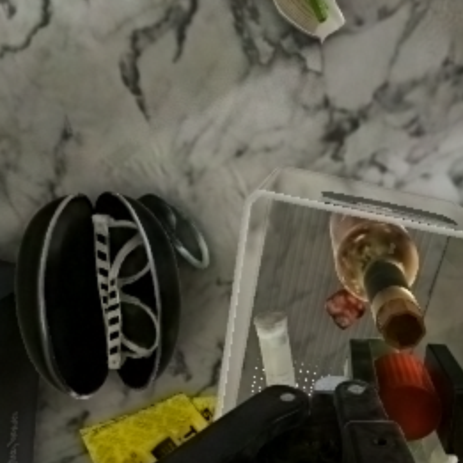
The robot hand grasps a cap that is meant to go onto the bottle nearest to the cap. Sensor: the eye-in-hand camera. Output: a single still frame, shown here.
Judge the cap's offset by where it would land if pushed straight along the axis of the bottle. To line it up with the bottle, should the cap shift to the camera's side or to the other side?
the camera's side
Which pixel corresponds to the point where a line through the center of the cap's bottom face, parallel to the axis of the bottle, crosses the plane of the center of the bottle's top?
[384, 339]
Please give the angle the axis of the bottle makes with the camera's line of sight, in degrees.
30°
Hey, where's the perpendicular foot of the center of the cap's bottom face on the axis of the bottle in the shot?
[419, 369]
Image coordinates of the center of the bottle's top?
[403, 330]
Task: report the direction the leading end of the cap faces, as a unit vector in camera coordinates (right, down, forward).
[0.00, -0.37, 0.93]
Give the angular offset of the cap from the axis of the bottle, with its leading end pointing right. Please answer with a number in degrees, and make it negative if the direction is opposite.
+1
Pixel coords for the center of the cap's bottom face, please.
[396, 380]
